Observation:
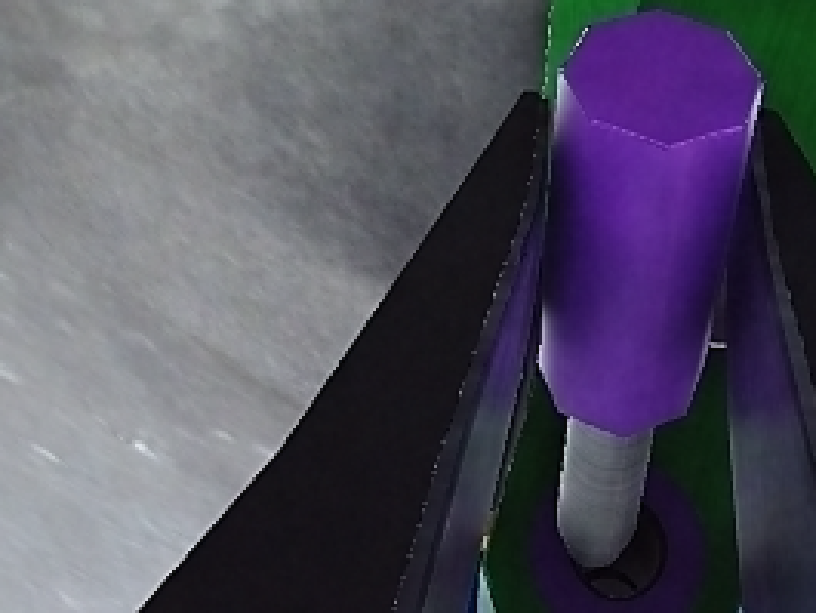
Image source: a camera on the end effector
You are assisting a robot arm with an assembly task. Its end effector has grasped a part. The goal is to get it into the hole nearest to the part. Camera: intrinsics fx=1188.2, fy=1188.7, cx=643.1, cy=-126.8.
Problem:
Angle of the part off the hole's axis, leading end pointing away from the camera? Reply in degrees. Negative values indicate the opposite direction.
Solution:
-4.3
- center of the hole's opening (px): (618, 546)
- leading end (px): (593, 539)
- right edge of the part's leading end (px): (626, 545)
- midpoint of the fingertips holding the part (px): (648, 115)
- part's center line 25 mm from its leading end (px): (616, 388)
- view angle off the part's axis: 28.7 degrees
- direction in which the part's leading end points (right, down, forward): [-0.10, 0.84, 0.53]
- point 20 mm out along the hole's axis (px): (636, 445)
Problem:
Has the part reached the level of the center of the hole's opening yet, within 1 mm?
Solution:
yes
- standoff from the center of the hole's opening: 0.8 mm
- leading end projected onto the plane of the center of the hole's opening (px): (593, 542)
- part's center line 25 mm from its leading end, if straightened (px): (613, 407)
